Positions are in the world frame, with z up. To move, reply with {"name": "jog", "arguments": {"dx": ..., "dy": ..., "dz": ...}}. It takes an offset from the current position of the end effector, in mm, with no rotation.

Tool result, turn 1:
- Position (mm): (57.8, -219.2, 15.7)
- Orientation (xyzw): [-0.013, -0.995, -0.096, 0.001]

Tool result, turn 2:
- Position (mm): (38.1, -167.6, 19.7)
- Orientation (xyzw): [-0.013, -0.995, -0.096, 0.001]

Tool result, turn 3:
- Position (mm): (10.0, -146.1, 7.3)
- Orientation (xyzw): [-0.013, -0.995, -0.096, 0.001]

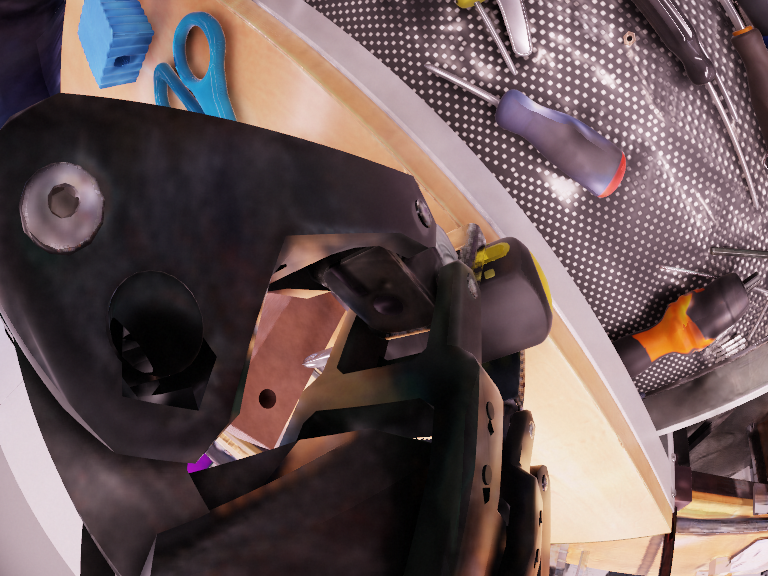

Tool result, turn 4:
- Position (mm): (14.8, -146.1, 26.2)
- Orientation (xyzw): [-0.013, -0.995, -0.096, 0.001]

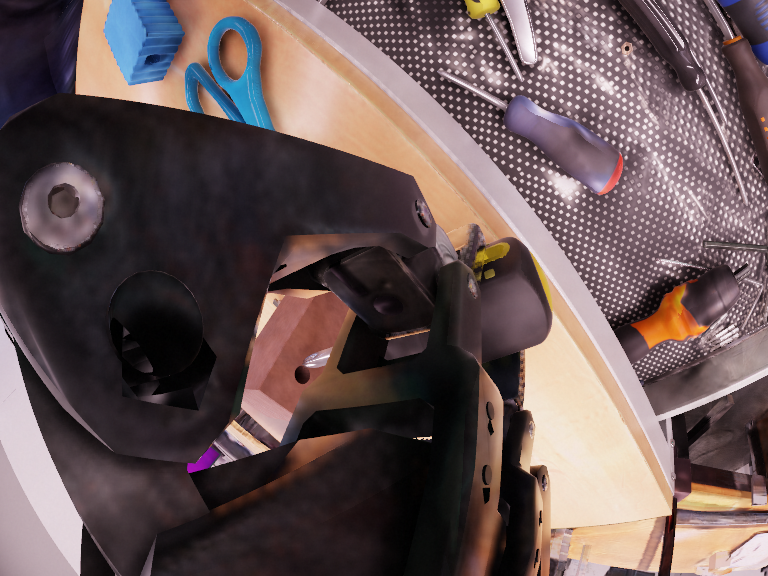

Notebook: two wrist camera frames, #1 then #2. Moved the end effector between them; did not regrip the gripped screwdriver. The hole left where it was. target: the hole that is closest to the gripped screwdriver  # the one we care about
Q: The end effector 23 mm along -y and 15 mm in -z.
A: {"name": "jog", "arguments": {"dx": 0.0, "dy": -23.0, "dz": -15.0}}
